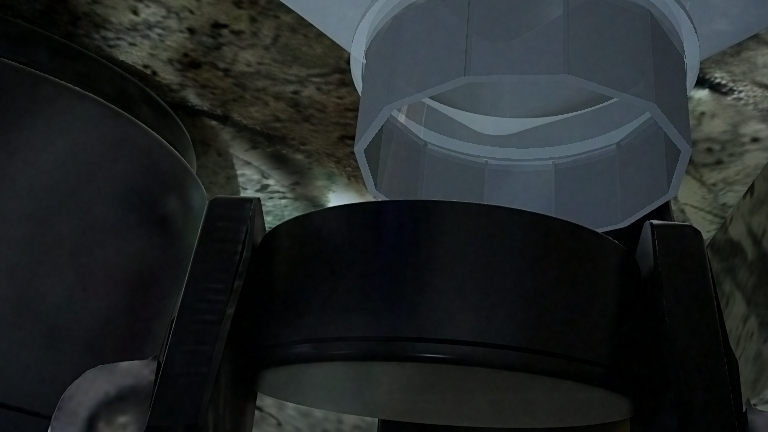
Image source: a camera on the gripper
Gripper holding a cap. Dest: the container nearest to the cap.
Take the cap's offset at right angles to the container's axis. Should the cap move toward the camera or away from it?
toward
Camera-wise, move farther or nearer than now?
Nearer
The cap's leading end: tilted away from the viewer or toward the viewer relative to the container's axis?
Toward
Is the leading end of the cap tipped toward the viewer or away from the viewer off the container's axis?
Toward
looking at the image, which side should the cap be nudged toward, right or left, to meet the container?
right
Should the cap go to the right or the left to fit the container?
It should go to the right.
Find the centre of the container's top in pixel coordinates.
[517, 172]
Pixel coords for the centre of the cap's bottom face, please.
[446, 269]
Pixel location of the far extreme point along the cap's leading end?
[450, 316]
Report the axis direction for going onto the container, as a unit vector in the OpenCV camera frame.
[0.09, -0.89, 0.45]
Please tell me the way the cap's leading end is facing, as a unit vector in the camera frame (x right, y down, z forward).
[0.08, -0.93, 0.35]
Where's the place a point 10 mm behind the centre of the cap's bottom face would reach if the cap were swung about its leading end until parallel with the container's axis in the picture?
[442, 334]
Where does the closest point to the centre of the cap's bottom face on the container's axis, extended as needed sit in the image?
[515, 266]
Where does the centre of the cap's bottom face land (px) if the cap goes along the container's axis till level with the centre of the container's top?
[452, 178]
